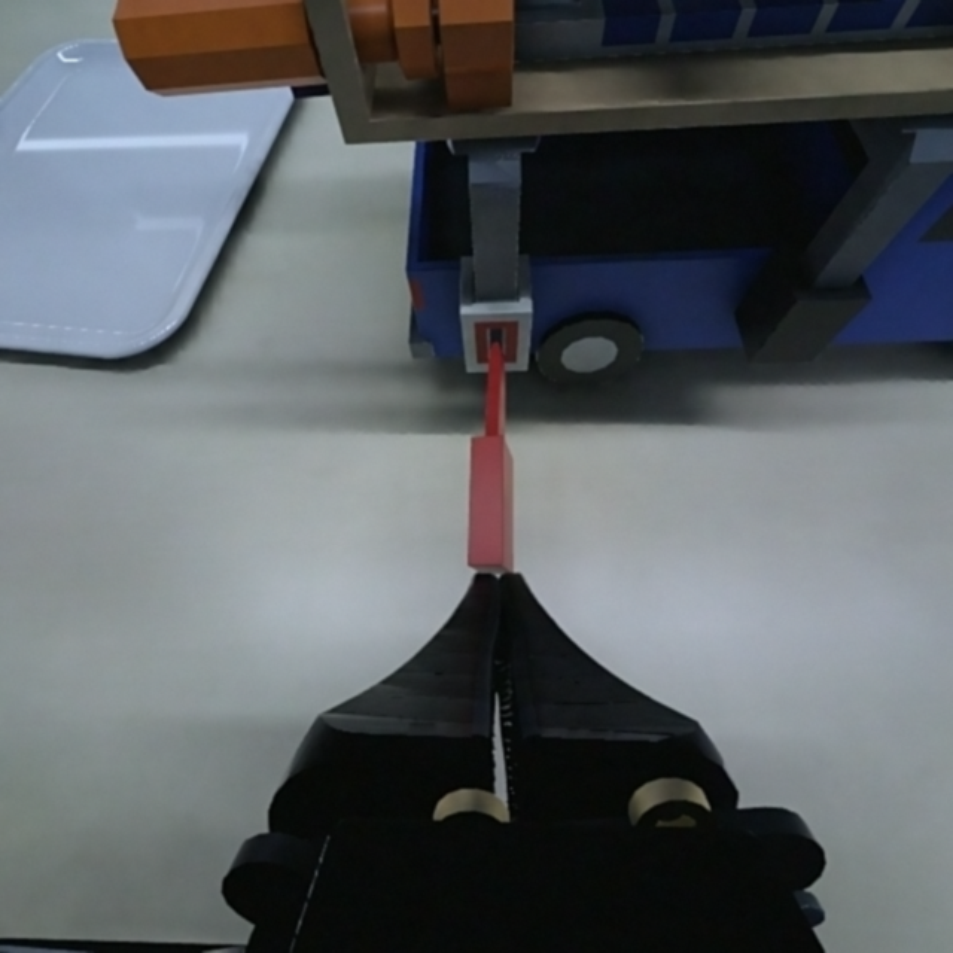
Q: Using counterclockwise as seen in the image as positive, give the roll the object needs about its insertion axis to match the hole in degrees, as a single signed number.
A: -11
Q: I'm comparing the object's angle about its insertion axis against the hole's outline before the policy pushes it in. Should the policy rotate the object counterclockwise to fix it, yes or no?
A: No.
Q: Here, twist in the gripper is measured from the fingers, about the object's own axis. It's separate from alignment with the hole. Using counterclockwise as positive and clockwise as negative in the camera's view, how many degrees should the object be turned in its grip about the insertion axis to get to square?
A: -11°
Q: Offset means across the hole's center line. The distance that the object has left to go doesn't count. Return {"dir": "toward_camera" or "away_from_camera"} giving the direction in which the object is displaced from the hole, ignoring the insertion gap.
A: {"dir": "toward_camera"}
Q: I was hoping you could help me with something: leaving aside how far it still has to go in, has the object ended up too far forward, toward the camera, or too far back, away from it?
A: forward
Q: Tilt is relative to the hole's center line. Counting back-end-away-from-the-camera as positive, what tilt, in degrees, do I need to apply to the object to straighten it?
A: -4 degrees
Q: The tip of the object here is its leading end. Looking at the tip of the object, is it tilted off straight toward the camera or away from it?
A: Toward
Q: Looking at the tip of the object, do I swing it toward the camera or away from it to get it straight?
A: Away
